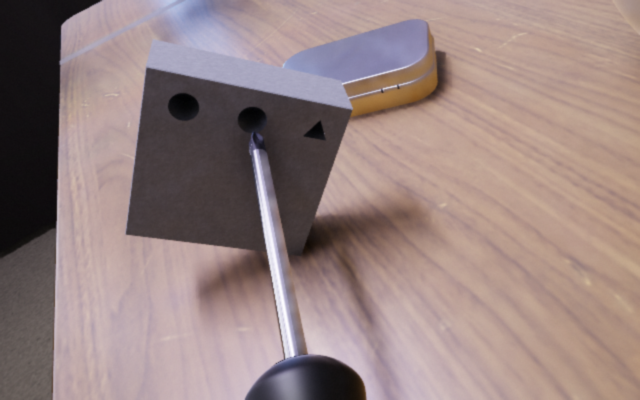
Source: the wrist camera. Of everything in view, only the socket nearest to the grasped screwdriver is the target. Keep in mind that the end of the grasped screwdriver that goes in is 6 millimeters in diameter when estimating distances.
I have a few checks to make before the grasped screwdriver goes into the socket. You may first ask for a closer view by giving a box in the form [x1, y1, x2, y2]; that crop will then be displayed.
[190, 70, 290, 170]
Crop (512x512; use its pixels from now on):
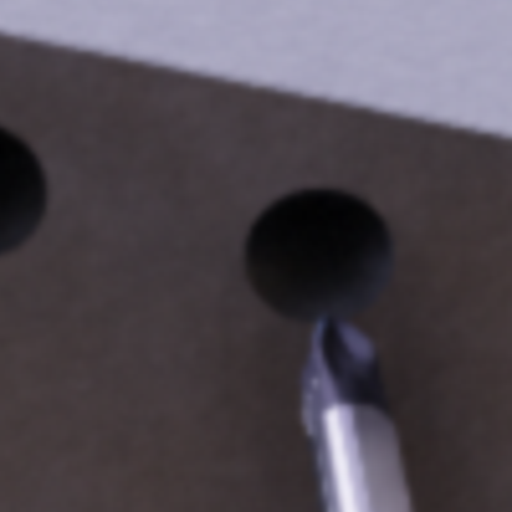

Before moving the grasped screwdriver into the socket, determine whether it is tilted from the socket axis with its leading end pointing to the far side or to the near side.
near side

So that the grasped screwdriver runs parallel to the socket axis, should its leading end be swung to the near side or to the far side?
far side

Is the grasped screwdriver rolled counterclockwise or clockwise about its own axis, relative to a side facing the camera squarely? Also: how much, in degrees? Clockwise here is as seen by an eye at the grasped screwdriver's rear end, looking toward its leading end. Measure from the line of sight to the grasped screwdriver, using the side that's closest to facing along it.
clockwise, 21°

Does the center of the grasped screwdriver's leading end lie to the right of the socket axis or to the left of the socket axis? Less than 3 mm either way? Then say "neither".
neither

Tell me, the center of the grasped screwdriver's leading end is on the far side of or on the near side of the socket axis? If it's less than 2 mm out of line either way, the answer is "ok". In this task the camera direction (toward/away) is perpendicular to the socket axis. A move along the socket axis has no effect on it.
far side

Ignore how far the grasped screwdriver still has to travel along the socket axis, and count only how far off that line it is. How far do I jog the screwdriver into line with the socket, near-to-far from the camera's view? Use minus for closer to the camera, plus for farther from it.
-4.1 mm

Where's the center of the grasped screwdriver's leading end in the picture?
[330, 323]

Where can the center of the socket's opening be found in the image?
[319, 257]

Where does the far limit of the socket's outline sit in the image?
[326, 323]

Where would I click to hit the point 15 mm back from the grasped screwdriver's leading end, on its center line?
[353, 447]

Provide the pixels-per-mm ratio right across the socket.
13.8

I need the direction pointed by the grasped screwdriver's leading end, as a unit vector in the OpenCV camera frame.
[-0.19, -0.66, 0.73]

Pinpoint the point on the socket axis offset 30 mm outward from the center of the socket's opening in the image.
[342, 476]

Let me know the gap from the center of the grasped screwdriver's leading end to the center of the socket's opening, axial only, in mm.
2.6 mm

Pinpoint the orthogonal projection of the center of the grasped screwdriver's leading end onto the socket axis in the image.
[321, 274]

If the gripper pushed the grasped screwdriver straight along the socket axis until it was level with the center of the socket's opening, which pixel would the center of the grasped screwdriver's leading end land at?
[328, 306]

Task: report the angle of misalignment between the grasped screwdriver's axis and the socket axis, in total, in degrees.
6°
